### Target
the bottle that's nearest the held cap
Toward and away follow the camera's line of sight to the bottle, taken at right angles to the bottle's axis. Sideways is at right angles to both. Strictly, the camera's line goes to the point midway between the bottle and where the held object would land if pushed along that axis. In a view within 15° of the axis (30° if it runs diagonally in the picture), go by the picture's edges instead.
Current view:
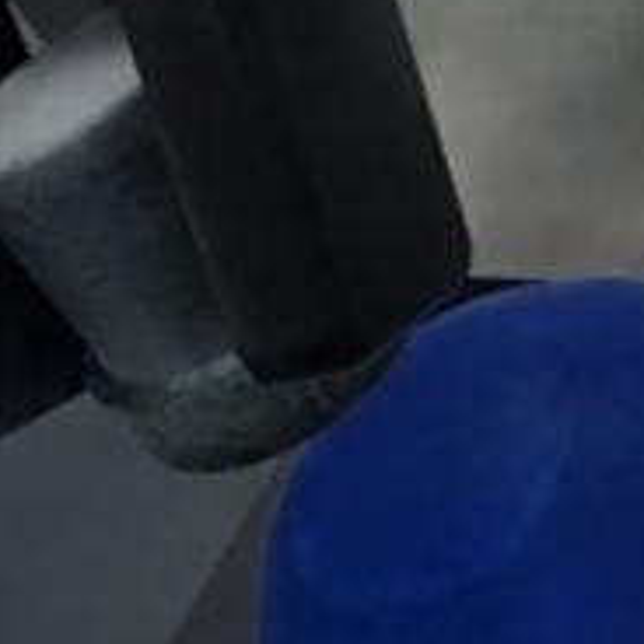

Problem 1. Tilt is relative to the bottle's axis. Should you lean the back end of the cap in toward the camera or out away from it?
toward
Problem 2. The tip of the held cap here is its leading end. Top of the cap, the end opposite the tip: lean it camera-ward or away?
Camera-ward
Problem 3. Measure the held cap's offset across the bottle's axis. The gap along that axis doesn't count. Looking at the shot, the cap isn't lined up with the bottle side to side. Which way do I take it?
Right
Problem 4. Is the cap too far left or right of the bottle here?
left
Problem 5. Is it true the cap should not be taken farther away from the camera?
Yes
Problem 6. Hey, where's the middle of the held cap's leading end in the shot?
(278,341)
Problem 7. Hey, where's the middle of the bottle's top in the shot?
(438,385)
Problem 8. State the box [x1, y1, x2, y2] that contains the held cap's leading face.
[138, 225, 429, 476]
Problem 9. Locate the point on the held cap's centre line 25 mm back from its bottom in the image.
(69,70)
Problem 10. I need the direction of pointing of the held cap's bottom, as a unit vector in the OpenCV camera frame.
[0.46, 0.67, 0.58]
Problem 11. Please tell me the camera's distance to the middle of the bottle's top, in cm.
8.3 cm
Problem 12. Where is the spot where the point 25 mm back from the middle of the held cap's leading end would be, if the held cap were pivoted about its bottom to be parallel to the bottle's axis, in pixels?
(65,81)
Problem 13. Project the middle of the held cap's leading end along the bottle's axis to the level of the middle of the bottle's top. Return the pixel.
(334,408)
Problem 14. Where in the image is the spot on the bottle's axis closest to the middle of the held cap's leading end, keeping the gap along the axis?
(387,312)
